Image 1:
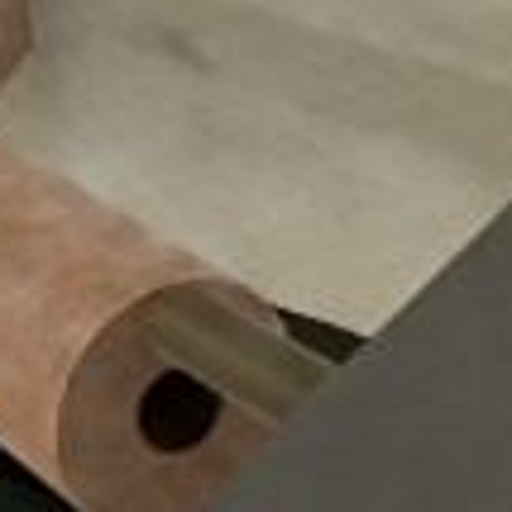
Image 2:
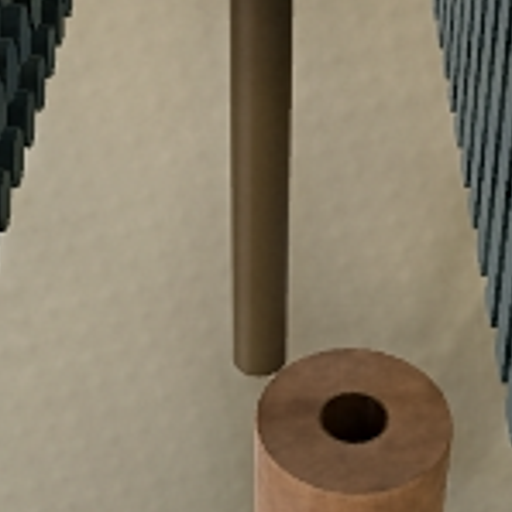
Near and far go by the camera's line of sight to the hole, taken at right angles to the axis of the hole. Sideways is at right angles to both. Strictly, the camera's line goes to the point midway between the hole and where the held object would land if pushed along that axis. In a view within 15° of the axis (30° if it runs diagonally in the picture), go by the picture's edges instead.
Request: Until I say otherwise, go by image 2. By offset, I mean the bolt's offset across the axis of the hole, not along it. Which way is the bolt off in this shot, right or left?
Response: It's off to the left.
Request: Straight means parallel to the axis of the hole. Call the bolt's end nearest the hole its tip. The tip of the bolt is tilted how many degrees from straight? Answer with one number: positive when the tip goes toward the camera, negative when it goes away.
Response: +2°
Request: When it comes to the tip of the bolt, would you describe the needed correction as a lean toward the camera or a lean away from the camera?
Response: Away
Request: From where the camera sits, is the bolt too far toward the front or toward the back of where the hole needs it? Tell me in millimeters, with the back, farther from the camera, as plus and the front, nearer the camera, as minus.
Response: +2.1 mm
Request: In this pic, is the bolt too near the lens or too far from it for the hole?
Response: Too far
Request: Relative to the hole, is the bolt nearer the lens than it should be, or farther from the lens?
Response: Farther
